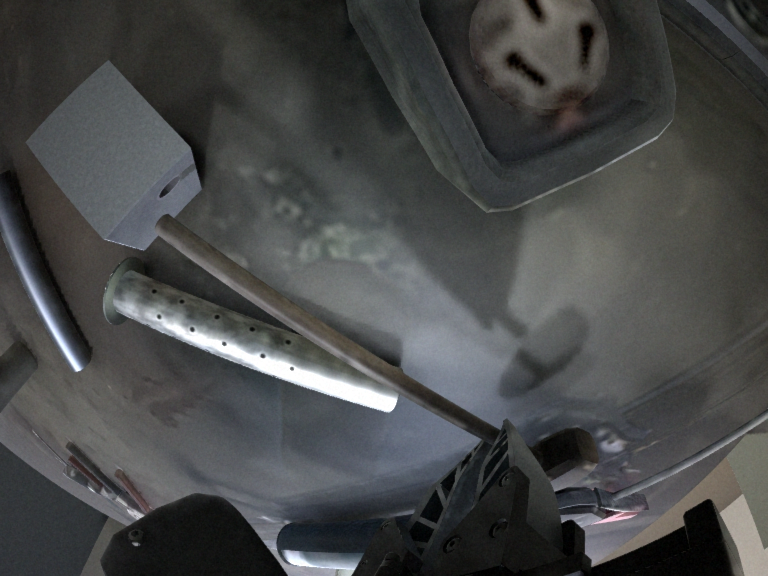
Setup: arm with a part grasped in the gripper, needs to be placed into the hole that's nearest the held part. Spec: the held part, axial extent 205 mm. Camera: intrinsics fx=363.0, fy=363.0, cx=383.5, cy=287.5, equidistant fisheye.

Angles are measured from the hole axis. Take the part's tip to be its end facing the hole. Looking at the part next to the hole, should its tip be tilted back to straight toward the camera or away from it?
Its tip should be tilted back toward the camera.
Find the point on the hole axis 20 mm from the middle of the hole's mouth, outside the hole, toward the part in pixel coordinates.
(209, 228)
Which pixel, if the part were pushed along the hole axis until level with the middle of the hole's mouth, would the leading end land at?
(145, 206)
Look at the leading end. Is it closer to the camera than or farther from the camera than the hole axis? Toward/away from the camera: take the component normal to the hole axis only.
Closer
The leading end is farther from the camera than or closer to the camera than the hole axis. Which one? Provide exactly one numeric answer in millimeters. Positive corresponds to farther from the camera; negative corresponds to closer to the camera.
-5
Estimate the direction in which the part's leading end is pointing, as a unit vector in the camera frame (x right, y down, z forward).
[-0.79, -0.54, -0.28]
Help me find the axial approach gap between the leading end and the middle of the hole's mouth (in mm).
7
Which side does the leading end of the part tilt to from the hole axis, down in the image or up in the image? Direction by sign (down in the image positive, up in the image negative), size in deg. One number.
+9
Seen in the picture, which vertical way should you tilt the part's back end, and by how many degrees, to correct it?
Down, 9°
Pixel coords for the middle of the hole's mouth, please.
(169, 187)
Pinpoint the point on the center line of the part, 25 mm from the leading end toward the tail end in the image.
(222, 265)
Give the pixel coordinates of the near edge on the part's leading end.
(157, 220)
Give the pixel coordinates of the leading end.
(160, 222)
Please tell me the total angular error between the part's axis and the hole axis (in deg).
11
